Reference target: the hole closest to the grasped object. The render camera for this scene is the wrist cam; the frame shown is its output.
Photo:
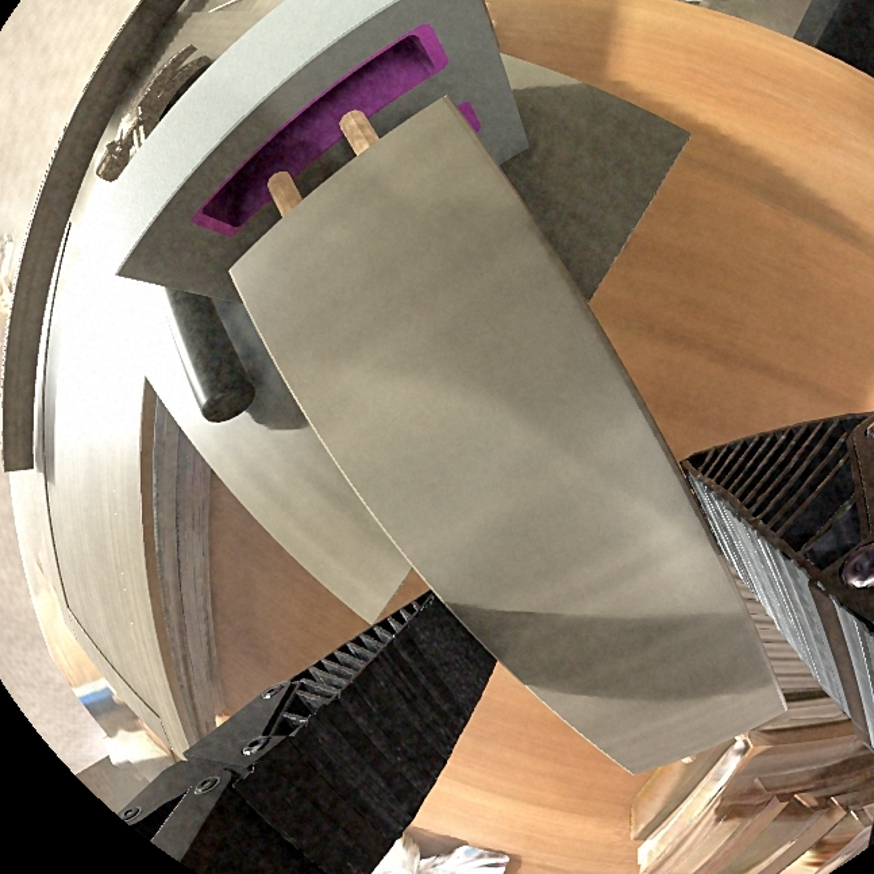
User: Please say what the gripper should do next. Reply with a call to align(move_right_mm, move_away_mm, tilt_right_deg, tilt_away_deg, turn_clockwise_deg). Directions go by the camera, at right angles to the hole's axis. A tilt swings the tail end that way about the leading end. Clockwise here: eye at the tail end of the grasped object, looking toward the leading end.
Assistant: align(0.9, -0.4, -3, -12, 1)
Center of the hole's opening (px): (310, 134)
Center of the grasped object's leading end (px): (312, 147)
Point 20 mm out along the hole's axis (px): (336, 191)
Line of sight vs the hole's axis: 42.0°
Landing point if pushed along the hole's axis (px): (307, 137)
